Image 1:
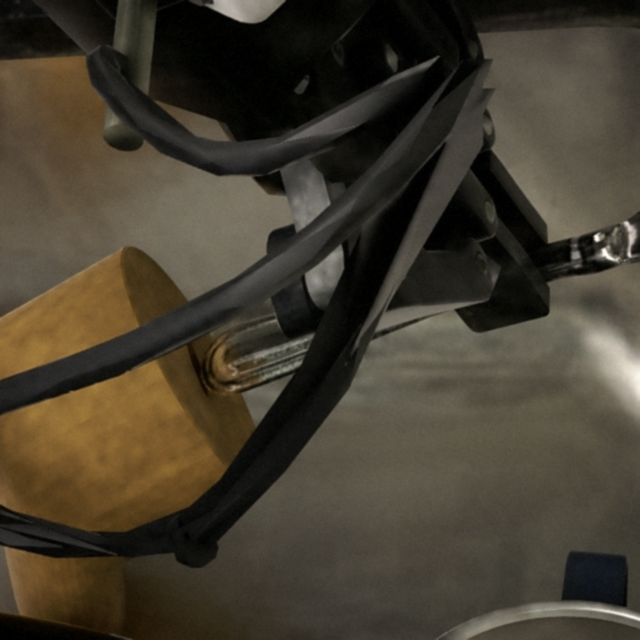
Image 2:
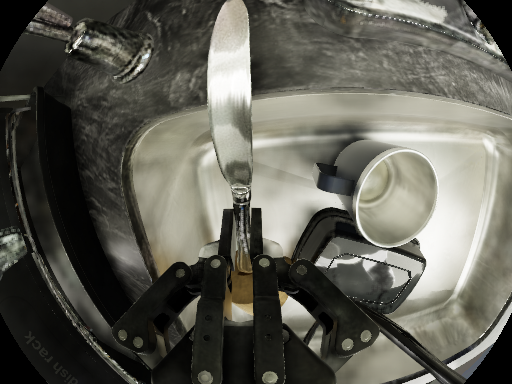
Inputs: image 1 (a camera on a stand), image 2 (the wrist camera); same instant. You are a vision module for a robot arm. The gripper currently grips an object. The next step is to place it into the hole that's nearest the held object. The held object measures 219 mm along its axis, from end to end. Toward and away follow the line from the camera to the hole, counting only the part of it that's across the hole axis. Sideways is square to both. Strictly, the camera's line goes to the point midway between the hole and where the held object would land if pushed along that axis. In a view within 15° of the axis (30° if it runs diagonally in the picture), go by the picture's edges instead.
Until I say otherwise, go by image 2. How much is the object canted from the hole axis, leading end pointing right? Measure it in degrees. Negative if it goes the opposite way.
-13
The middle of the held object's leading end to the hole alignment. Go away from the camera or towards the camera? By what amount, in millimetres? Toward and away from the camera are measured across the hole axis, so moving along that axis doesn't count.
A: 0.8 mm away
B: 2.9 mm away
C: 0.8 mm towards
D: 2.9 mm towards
B
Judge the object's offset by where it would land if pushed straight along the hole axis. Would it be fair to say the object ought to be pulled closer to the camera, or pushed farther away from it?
pushed
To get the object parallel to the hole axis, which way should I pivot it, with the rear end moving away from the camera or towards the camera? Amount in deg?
away, 16 degrees
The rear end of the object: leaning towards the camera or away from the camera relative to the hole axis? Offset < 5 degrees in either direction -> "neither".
towards
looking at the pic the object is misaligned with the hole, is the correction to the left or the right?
to the left
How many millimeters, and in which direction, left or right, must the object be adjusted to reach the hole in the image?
1.8 mm, left
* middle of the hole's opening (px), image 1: [196, 365]
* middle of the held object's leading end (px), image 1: [202, 368]
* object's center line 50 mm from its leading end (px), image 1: [366, 318]
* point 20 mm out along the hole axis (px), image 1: [260, 329]
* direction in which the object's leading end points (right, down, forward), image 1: [-0.87, 0.27, 0.42]
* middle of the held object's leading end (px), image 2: [249, 272]
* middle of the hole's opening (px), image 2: [247, 272]
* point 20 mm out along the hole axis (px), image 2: [239, 263]
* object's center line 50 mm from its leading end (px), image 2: [246, 249]
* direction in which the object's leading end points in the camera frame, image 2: [0.02, 0.74, 0.67]
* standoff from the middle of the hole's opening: 1.7 mm
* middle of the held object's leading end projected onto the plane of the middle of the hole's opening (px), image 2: [249, 273]
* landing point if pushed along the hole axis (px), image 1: [197, 371]
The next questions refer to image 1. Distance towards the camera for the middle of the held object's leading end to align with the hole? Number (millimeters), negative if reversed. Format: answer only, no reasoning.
-3.1
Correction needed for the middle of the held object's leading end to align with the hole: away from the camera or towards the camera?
away
